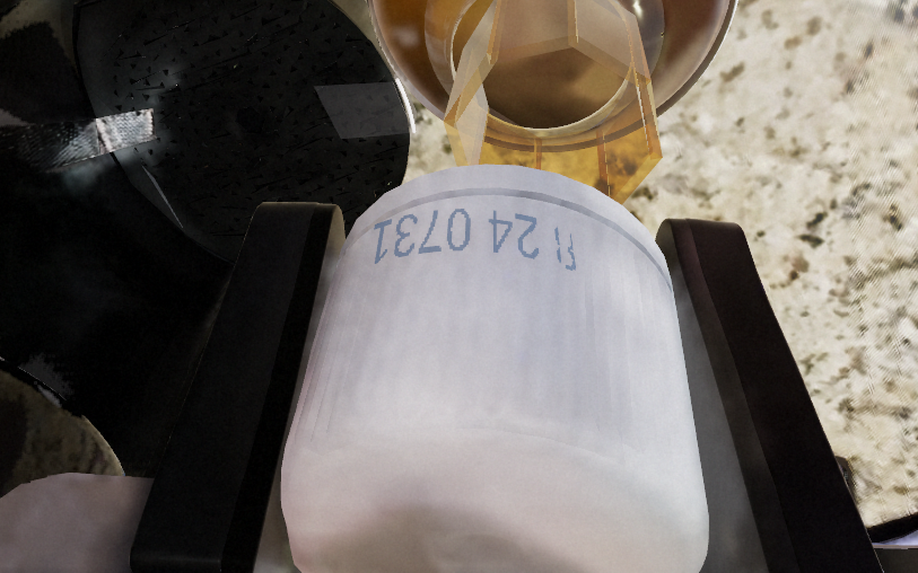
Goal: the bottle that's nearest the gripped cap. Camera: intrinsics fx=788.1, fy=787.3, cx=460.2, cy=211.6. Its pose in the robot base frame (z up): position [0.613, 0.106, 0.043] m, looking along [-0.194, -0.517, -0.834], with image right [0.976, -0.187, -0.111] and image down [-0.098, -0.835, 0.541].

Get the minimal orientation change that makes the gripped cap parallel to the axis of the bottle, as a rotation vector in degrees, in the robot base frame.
[-7, 0, 0]

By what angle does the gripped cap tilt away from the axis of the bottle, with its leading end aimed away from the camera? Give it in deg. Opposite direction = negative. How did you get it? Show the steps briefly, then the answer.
If it were straight, the gripped cap would be seen about 39° from end-on
It's seen about 46° from end-on
Its tail end leans 46 - 39 = 7° farther from the camera, so its leading end points closer to the camera
Answer: -7

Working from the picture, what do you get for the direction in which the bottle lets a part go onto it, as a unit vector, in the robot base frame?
[0.00, 0.00, -1.00]

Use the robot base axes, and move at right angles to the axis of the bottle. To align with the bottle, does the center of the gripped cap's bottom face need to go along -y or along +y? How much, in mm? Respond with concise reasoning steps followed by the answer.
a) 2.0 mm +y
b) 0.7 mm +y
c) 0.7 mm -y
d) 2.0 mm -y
Move right ≈ 4.1 mm, along [0.98, -0.20, 0.00]
Move farther from the camera ≈ -2.9 mm, along [-0.20, -0.98, 0.00]
y: 4.1 × -0.2 + -2.9 × -0.98 = 2.0 mm
Answer: a

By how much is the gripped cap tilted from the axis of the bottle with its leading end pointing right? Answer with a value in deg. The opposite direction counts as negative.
-1

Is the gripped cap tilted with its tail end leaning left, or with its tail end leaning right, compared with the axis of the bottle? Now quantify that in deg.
Right, 1°

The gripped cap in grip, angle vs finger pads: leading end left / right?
Right

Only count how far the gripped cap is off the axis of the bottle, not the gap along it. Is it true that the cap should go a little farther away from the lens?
No

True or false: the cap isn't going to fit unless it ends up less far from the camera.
True

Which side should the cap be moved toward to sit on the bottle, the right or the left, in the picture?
right
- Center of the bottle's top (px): [552, 139]
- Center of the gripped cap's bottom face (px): [500, 298]
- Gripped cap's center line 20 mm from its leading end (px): [484, 498]
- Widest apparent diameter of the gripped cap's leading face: 335 px
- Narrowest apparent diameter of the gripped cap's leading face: 238 px
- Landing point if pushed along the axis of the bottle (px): [516, 159]
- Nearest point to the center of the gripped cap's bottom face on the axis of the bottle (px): [548, 277]
